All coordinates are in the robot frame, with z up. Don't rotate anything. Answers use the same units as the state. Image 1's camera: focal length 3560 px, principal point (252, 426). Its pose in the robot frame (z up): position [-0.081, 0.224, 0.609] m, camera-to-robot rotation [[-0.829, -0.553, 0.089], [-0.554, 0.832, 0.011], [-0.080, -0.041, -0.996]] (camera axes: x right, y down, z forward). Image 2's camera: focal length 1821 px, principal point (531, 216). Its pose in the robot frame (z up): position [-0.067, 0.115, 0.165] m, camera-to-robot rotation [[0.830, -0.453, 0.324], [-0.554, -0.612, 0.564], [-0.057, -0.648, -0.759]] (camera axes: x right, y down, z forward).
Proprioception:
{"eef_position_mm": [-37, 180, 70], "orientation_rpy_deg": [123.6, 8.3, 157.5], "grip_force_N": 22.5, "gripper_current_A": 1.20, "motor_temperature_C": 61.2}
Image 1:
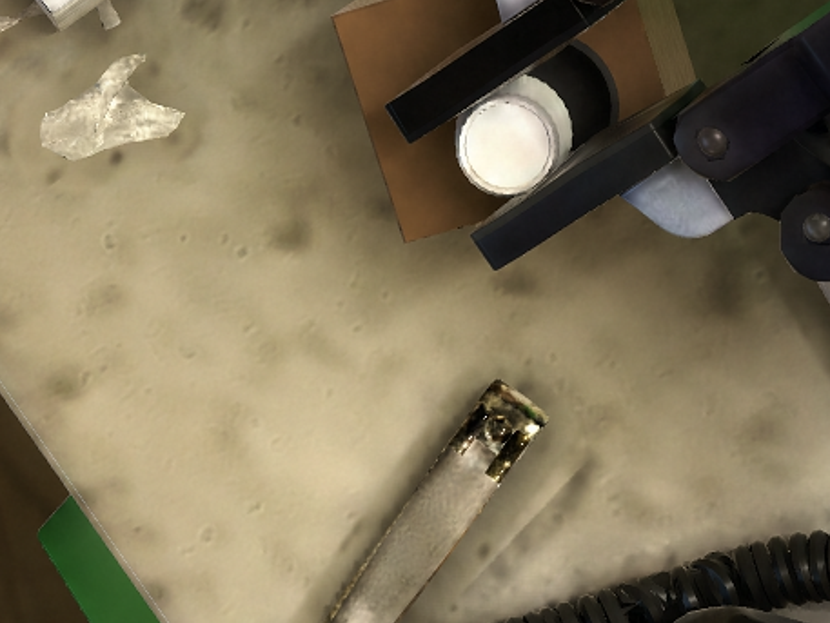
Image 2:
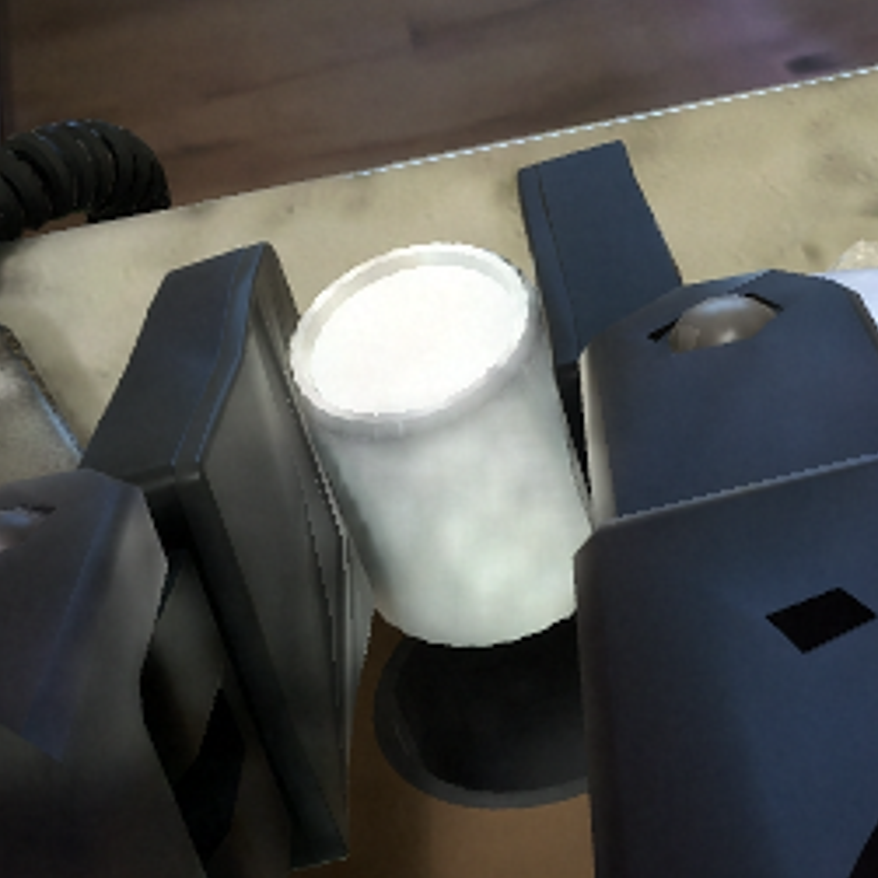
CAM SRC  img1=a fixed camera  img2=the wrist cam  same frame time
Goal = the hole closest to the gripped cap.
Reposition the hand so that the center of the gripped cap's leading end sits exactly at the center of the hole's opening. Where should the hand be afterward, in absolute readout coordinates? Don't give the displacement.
[-39, 173, 64]
